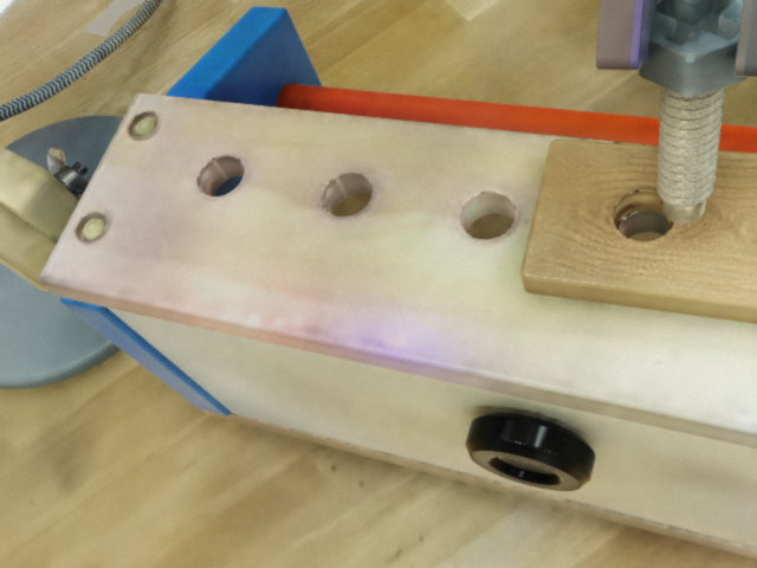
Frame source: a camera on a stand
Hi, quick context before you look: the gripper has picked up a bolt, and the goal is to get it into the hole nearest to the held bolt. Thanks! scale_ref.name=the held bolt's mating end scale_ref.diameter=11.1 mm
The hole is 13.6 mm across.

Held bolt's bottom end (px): (683, 210)
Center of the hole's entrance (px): (643, 215)
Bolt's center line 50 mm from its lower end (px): (696, 21)
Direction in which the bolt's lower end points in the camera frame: [0.24, 0.58, 0.78]
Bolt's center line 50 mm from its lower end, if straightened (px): (701, 51)
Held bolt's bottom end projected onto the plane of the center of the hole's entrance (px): (681, 230)

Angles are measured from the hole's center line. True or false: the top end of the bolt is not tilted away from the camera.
False

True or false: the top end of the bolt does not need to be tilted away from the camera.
True

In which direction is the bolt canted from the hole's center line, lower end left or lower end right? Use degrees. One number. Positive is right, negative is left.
1

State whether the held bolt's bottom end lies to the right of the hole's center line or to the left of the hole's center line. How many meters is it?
Right, 0.0084 m

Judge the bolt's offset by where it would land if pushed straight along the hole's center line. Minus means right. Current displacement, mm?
-8.4 mm

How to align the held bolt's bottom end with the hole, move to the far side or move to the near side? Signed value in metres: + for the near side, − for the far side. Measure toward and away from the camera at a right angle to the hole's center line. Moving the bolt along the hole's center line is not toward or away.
-0.0037

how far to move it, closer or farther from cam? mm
farther, 3.7 mm
